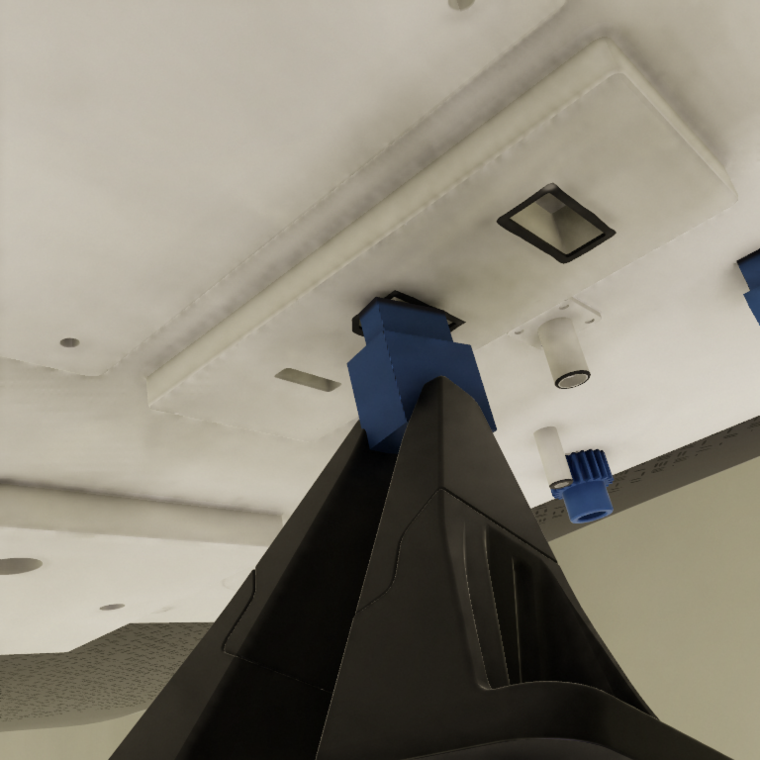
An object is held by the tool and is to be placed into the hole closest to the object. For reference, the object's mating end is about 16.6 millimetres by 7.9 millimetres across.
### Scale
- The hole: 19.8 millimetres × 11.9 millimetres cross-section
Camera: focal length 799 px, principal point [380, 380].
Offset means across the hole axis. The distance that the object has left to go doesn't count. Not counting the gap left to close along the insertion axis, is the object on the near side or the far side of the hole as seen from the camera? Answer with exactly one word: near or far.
near
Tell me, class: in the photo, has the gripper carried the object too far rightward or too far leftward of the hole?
It has carried it too far leftward.
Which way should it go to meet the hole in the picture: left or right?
Right
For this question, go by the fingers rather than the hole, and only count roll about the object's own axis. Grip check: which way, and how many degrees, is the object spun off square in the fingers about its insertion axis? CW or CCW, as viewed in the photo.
CCW 13.0°
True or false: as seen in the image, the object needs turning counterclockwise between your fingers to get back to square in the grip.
False
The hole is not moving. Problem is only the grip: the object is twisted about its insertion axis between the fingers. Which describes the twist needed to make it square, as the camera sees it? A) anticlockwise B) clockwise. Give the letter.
B
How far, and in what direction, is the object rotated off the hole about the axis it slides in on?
12.4 degrees counterclockwise
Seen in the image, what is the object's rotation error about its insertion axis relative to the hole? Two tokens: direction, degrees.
anticlockwise 12.4
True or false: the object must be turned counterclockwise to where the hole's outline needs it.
False
